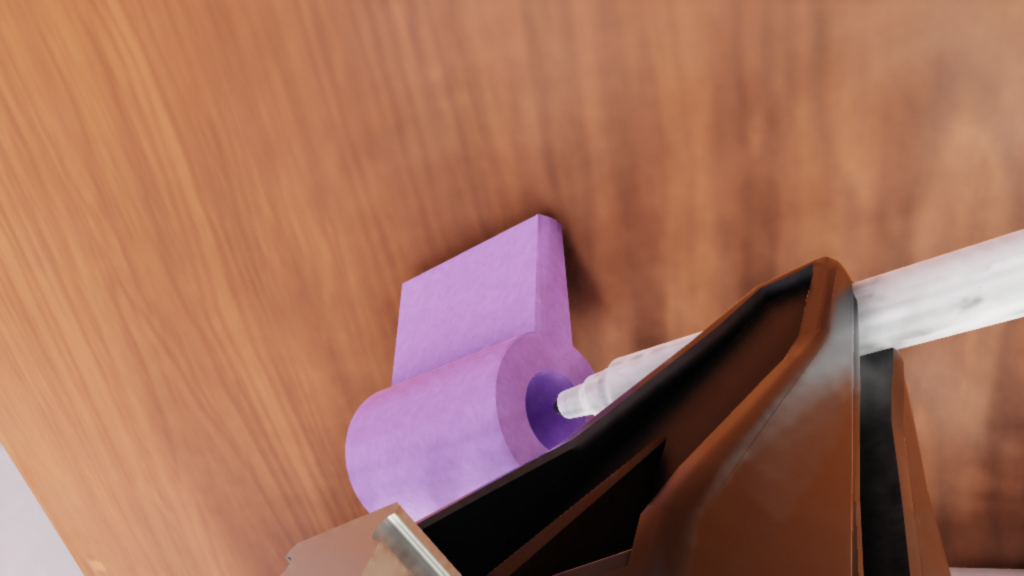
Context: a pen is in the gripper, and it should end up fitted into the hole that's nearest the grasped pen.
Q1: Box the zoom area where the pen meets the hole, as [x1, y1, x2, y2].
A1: [460, 310, 690, 540]
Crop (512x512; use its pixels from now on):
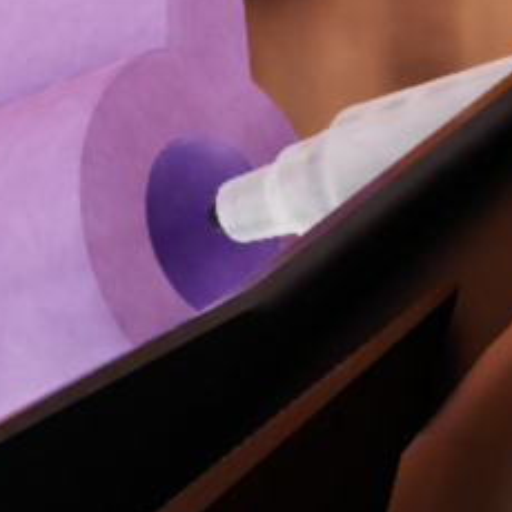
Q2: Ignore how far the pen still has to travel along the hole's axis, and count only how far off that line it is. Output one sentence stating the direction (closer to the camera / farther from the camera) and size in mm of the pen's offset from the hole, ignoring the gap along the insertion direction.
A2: The pen is 5 mm closer to the camera.
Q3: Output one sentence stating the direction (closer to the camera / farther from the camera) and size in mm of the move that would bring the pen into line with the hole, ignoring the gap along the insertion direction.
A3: Move it 5 mm farther from the camera.
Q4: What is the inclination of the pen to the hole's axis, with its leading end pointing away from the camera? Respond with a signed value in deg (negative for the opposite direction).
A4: 0
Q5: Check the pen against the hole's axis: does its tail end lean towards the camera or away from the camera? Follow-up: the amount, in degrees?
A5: 0°
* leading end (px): [213, 218]
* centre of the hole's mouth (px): [214, 225]
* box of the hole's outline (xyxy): [145, 132, 278, 320]
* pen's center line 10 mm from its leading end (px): [313, 189]
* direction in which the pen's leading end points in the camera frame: [-0.69, 0.29, 0.66]
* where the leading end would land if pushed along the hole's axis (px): [170, 231]
